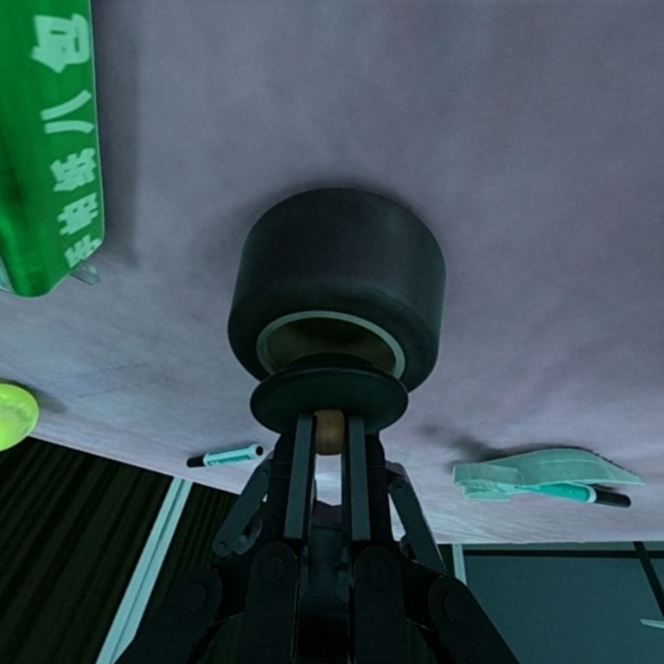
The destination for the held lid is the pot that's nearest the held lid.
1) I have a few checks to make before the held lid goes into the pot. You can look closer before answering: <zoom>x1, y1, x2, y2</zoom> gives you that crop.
<zoom>250, 250, 490, 490</zoom>
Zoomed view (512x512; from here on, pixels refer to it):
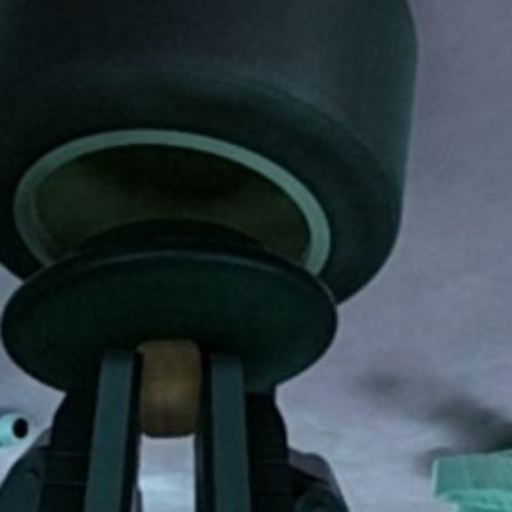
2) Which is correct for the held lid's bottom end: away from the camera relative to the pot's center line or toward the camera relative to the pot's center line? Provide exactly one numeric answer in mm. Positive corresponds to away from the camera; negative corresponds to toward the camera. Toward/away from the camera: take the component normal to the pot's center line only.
6
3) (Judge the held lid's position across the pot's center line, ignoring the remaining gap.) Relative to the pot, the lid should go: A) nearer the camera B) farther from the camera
A
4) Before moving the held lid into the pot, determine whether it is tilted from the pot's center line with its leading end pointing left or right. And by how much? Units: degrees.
9° left
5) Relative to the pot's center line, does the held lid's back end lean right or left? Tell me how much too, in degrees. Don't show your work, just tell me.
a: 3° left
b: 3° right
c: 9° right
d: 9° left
c
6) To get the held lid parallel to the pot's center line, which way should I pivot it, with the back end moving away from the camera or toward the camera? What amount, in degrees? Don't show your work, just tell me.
1° away
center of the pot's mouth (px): x=168, y=239
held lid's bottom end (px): x=168, y=281
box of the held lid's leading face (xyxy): [59, 216, 276, 331]
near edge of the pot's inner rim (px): x=182, y=146
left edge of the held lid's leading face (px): x=58, y=279
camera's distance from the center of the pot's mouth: 13.0 cm
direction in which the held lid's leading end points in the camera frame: [-0.03, -0.77, 0.64]
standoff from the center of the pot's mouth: 5 mm
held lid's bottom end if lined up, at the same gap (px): x=165, y=263
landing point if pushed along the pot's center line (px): x=171, y=257
